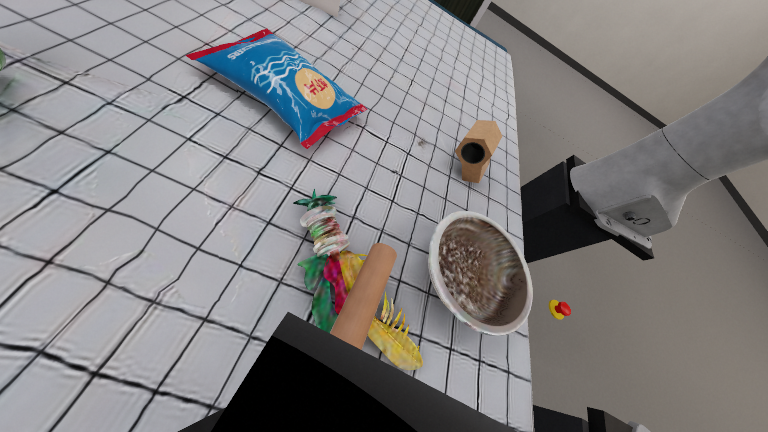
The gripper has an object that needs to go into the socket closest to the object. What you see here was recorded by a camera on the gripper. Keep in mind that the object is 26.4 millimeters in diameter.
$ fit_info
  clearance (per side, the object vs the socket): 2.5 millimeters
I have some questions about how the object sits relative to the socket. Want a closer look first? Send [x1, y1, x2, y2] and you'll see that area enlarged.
[280, 80, 550, 350]
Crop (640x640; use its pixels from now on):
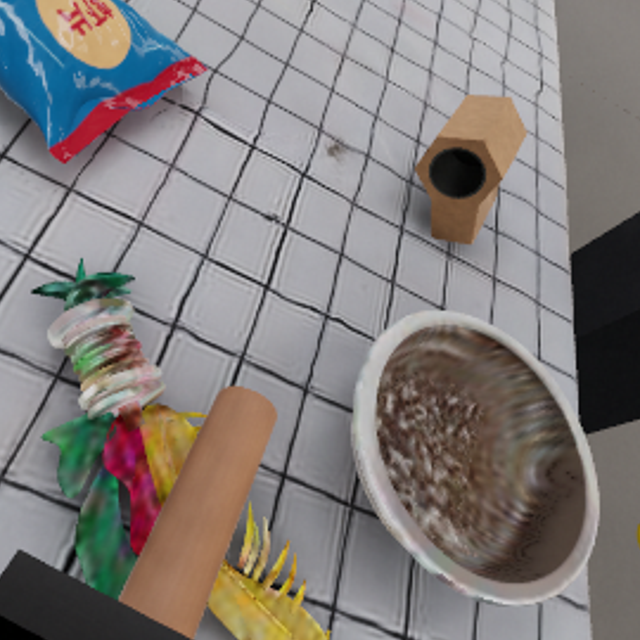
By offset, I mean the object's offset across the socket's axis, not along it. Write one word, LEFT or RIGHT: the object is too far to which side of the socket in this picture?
LEFT
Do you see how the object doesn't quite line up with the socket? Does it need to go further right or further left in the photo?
It needs to go further right.
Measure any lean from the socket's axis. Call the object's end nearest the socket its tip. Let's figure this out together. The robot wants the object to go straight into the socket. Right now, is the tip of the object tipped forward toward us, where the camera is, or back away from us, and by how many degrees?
Back away from us, 4 degrees.
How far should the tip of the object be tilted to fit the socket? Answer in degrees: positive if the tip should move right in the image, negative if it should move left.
+11°
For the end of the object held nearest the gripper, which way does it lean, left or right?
right
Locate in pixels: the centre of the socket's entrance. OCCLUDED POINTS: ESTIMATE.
(456, 173)
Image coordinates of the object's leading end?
(247, 406)
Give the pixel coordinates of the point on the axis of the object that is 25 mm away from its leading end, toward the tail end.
(224, 458)
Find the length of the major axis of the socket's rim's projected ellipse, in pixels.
52
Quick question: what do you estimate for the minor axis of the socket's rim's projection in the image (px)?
46
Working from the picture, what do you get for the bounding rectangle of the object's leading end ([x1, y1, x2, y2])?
[217, 385, 278, 425]
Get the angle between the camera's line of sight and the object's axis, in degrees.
58
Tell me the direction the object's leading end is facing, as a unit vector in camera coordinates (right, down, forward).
[0.34, -0.69, 0.63]
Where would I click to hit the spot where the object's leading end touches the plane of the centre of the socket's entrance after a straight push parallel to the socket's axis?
(426, 158)
